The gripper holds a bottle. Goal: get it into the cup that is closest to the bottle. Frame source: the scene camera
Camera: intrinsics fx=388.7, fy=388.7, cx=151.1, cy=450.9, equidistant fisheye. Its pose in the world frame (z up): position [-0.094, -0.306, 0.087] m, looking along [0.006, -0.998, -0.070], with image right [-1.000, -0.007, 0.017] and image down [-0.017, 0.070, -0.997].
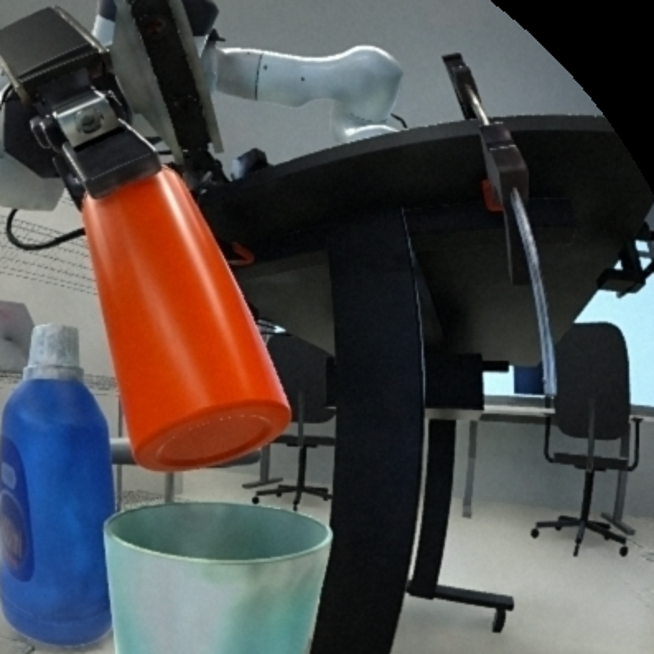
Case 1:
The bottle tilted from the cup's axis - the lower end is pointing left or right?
Right
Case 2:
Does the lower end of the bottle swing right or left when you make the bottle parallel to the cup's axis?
Left
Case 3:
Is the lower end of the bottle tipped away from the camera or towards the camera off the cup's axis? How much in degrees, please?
Towards, 22°
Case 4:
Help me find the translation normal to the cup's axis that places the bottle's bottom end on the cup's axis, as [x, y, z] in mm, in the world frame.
[-1.1, 2.0, 0.0]
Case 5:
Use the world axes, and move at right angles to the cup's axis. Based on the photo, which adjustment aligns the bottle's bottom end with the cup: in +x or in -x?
-x
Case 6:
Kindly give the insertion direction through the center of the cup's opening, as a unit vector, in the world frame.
[0.00, 0.00, -1.00]
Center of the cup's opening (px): (218, 523)
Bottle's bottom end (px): (215, 444)
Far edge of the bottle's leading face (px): (222, 464)
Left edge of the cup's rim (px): (113, 518)
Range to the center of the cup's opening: 8.1 cm
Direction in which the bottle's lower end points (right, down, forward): [0.22, 0.92, -0.34]
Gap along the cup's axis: 16 mm
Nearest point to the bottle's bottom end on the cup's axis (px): (221, 444)
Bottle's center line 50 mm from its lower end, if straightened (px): (213, 221)
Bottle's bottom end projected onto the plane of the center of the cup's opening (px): (212, 521)
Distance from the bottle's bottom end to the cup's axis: 2 mm
